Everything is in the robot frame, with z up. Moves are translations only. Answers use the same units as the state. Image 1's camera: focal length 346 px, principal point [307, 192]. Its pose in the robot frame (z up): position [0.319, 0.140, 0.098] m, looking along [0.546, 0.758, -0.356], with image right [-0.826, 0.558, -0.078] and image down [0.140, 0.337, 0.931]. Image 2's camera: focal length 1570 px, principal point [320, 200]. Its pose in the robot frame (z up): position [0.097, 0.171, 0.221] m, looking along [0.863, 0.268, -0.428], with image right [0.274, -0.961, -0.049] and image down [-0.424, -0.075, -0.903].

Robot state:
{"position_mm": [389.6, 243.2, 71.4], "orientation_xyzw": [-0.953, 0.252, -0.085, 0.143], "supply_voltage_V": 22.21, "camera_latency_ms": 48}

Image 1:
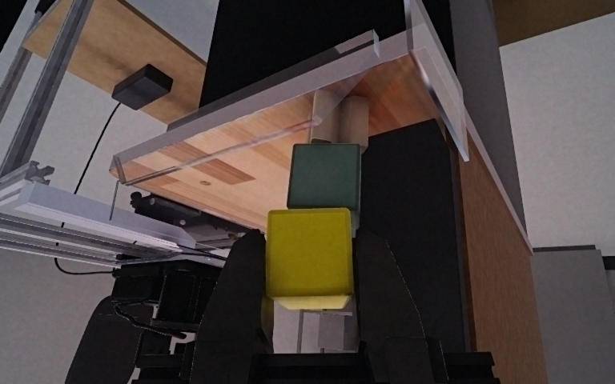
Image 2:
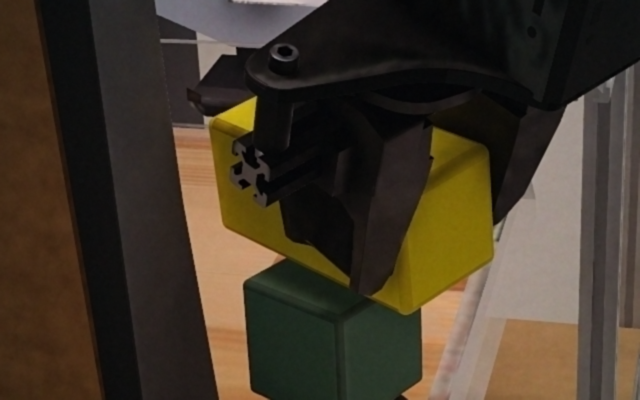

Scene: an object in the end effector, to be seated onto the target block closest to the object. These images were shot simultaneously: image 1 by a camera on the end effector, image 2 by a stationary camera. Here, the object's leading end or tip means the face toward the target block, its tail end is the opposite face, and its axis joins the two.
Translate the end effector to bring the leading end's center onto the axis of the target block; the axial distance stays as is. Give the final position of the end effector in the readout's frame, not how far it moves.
[386.4, 247.9, 71.4]
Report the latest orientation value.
[-0.953, 0.252, -0.085, 0.143]
